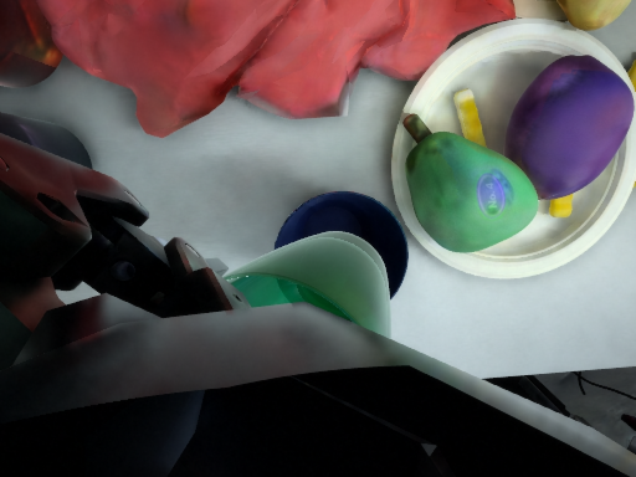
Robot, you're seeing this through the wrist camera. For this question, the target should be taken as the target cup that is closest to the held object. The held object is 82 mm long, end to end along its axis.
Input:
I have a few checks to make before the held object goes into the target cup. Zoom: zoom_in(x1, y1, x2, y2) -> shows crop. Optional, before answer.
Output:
zoom_in(240, 130, 480, 370)
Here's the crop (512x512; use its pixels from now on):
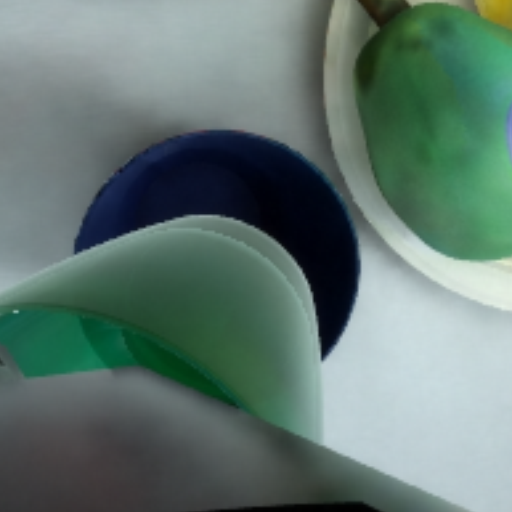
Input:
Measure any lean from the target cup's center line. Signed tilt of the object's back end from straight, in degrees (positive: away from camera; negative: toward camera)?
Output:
+4°
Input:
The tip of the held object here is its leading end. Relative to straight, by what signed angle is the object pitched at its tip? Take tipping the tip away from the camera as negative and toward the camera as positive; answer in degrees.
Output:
+4°
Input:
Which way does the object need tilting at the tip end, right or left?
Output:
Left
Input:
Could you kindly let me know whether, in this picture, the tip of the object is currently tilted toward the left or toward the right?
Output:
The tip is tilted toward the right.
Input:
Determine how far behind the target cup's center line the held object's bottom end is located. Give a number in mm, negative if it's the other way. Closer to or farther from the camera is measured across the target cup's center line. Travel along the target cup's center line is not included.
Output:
3
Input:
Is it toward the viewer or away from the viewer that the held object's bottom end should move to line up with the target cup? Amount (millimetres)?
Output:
3 mm toward
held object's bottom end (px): [214, 308]
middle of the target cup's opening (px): [217, 275]
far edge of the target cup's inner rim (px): [259, 399]
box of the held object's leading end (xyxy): [119, 213, 315, 396]
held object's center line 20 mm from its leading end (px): [191, 346]
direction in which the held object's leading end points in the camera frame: [0.31, -0.36, 0.88]
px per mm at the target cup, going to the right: 3.7
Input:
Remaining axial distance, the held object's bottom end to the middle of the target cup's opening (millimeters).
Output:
Unclear at this size: roughly 0 to 23 mm. A closer look would help.
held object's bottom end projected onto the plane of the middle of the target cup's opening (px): [208, 290]
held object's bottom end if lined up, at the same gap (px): [223, 291]
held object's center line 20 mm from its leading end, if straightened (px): [222, 333]
